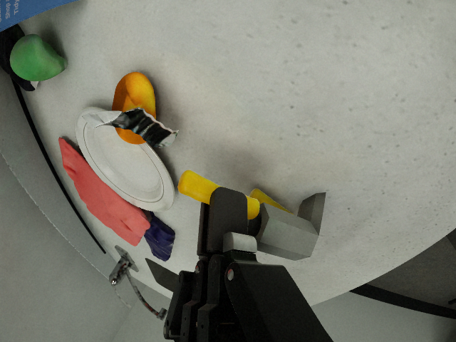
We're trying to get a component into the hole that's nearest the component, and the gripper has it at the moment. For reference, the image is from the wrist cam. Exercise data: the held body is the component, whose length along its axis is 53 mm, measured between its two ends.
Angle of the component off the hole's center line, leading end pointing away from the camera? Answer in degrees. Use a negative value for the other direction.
1
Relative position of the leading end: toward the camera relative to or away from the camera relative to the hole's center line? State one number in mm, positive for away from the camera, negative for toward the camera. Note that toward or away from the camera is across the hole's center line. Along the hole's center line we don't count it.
1.3
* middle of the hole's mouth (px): [254, 224]
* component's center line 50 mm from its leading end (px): [185, 181]
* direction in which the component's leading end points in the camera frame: [0.85, 0.39, 0.34]
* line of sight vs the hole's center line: 60 deg
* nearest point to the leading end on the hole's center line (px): [252, 223]
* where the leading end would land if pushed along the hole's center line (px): [258, 211]
